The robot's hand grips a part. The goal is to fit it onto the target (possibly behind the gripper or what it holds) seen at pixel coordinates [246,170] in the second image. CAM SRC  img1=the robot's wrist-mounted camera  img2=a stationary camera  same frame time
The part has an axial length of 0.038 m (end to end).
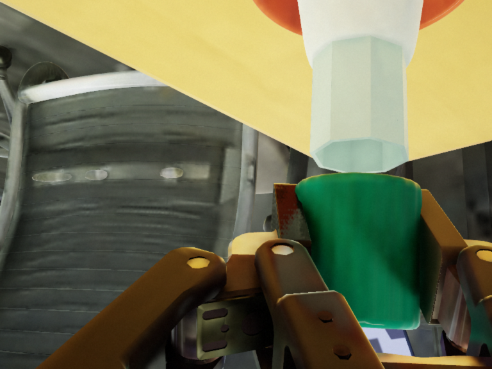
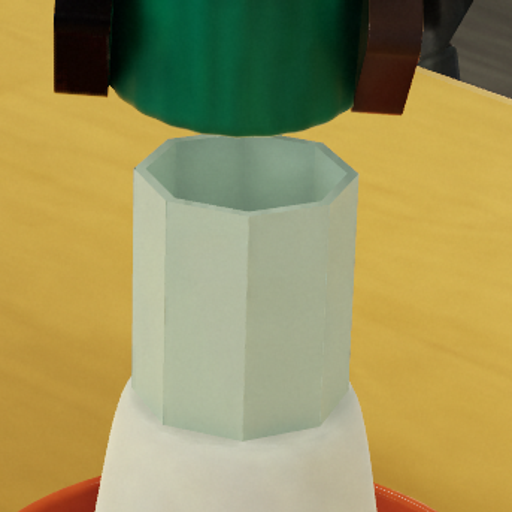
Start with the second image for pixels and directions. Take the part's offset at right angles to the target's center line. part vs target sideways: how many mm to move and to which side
1.8 mm, right
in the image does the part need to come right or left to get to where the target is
right
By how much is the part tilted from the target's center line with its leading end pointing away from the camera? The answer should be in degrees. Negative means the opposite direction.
8
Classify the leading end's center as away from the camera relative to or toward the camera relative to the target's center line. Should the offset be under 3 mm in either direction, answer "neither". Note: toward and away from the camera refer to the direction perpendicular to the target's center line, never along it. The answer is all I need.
Away
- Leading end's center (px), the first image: (357, 185)
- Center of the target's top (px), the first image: (359, 157)
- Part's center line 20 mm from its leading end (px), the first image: (356, 257)
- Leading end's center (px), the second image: (235, 77)
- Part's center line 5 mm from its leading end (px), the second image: (237, 43)
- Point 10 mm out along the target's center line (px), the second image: (249, 98)
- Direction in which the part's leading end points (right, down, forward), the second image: [-0.10, 0.83, 0.55]
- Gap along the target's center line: 1.08 cm
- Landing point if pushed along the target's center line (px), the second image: (233, 154)
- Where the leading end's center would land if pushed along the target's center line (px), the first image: (357, 149)
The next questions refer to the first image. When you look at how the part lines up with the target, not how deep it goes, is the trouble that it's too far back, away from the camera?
No
